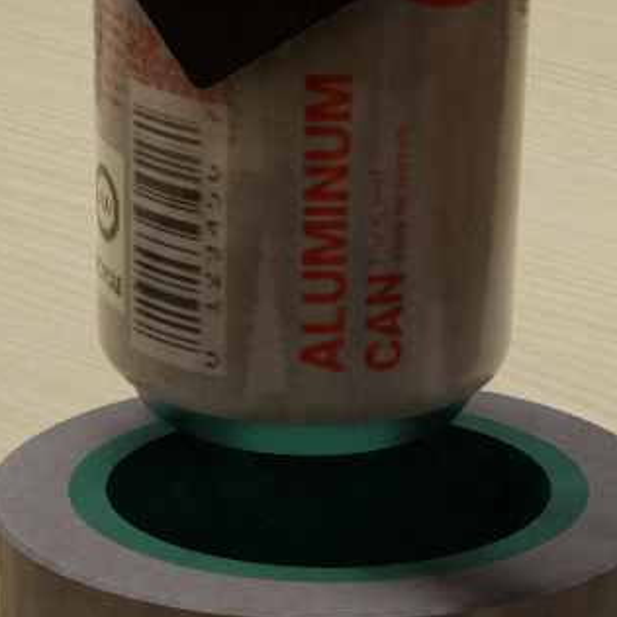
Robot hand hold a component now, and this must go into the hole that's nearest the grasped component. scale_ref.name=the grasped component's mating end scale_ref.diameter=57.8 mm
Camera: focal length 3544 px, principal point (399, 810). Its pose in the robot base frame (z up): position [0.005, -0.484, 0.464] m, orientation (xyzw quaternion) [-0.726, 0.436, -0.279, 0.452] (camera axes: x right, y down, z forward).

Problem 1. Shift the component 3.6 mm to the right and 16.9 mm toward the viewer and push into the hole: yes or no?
No. Tilt the component's top 4 degrees away from the viewer, pivoting on its bottom. Then make that move, and guide it straight in.
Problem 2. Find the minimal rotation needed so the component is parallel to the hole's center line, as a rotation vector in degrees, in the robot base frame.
[-3, 3, 0]
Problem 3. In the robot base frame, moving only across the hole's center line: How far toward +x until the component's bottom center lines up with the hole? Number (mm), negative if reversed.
-13.0
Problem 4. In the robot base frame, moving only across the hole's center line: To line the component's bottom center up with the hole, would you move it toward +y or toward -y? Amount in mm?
11.3 mm -y
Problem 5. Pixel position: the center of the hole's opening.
(328, 484)
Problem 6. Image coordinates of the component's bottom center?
(302, 390)
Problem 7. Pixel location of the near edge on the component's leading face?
(302, 459)
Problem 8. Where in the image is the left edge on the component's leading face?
(134, 385)
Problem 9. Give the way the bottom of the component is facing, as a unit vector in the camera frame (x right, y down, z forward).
[-0.04, 0.87, 0.50]
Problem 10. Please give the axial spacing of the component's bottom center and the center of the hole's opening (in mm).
7.8
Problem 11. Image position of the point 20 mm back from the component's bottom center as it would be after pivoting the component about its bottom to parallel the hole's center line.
(302, 251)
